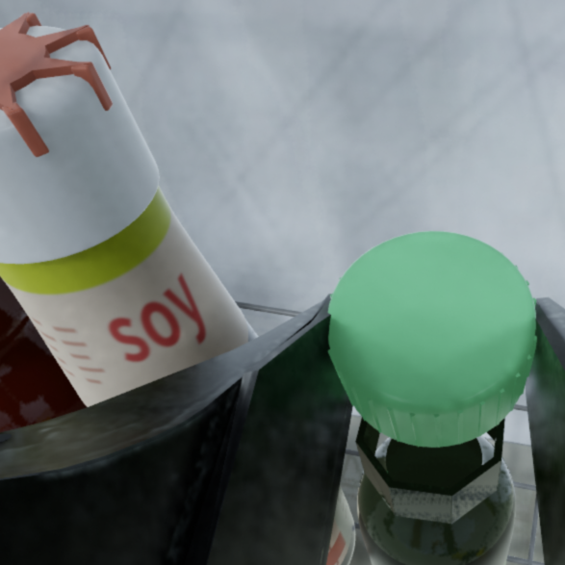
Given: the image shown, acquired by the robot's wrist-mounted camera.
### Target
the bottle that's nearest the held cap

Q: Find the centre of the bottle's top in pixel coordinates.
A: (433, 423)
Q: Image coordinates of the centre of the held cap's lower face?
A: (434, 358)
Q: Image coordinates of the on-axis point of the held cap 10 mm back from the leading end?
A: (432, 333)
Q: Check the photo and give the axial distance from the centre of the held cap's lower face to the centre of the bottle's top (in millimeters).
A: 11.4
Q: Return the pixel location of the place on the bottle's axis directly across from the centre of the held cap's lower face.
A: (430, 393)
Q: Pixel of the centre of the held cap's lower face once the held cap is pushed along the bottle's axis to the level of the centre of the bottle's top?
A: (436, 389)
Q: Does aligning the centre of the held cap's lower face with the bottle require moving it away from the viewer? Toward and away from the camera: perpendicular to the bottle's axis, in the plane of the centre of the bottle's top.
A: No
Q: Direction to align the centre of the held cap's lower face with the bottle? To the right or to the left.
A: Left
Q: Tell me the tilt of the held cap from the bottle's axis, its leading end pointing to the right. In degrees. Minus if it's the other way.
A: +0.8
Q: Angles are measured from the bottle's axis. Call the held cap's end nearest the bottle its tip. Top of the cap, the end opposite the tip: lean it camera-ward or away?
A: Away
